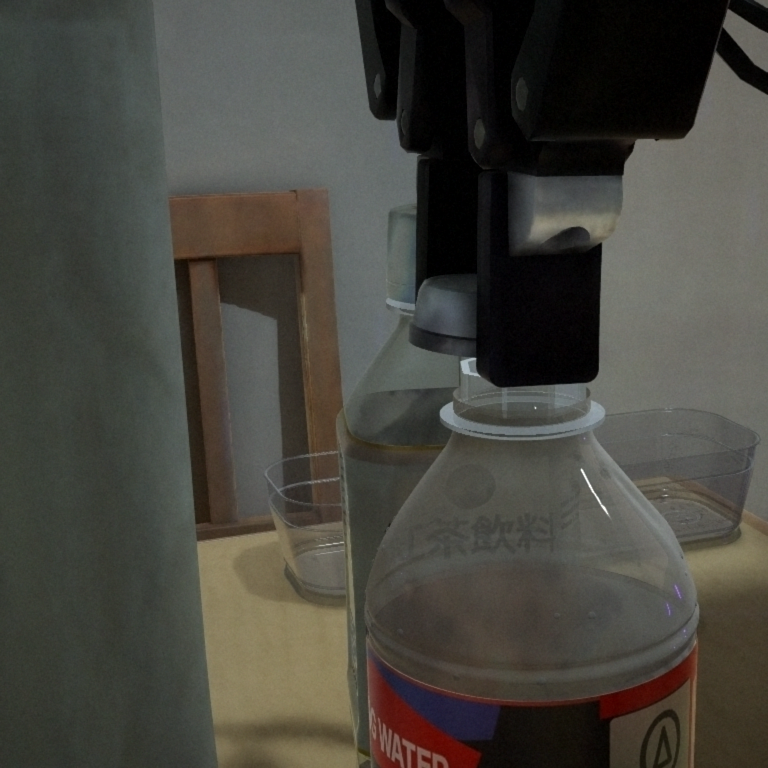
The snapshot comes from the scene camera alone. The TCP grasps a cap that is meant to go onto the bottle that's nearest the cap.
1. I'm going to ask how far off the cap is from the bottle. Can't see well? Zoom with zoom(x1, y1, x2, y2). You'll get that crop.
zoom(320, 160, 670, 510)
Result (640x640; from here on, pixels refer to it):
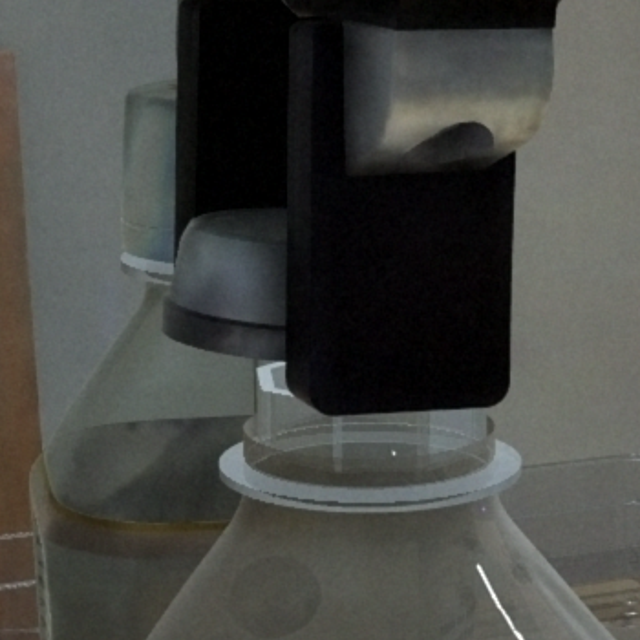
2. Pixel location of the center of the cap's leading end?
[304, 335]
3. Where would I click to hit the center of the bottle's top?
[369, 374]
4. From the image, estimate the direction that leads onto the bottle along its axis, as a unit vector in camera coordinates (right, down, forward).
[0.03, 0.97, 0.25]
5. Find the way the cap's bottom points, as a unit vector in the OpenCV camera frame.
[-0.04, 0.98, 0.22]
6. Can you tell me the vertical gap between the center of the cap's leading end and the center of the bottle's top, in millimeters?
3.7
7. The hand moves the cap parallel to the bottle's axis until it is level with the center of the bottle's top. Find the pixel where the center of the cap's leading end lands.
[305, 370]
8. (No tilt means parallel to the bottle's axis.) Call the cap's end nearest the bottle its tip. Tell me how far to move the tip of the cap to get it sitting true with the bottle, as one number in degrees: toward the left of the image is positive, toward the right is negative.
-4°
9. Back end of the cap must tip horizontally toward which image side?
Left
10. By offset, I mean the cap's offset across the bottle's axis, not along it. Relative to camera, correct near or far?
Near
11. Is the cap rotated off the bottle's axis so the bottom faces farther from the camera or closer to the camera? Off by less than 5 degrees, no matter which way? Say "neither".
neither
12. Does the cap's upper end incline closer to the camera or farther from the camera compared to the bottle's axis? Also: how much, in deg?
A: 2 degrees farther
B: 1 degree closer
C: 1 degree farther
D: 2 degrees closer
A
